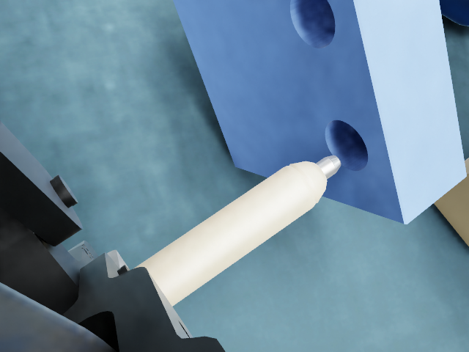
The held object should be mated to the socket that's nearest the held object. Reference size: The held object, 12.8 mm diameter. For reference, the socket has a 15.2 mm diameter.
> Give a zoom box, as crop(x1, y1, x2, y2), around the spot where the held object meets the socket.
crop(190, 70, 430, 310)
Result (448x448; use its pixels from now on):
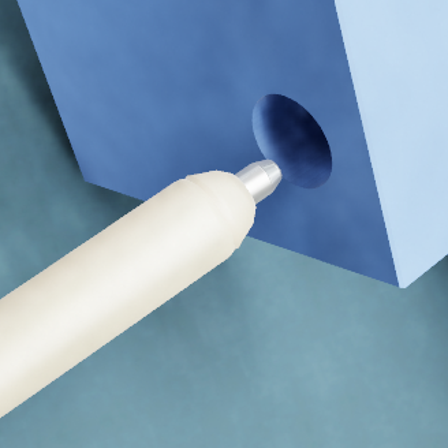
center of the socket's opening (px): [290, 142]
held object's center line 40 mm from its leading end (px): [41, 329]
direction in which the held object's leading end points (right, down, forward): [0.82, -0.54, 0.19]
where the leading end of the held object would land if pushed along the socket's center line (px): [299, 152]

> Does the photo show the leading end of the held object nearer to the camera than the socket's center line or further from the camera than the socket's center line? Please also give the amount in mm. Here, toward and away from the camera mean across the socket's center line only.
0 mm

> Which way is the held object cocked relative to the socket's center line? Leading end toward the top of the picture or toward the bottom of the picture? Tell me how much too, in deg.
up, 1°

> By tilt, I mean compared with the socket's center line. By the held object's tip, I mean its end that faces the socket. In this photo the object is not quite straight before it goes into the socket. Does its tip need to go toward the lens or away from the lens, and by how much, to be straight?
Away from the lens, 12°

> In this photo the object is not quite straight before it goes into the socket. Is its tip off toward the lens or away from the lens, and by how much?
Toward the lens, 12°

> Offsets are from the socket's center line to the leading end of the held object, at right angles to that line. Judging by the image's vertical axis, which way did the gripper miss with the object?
Down

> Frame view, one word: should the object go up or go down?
up
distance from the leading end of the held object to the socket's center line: 2 mm
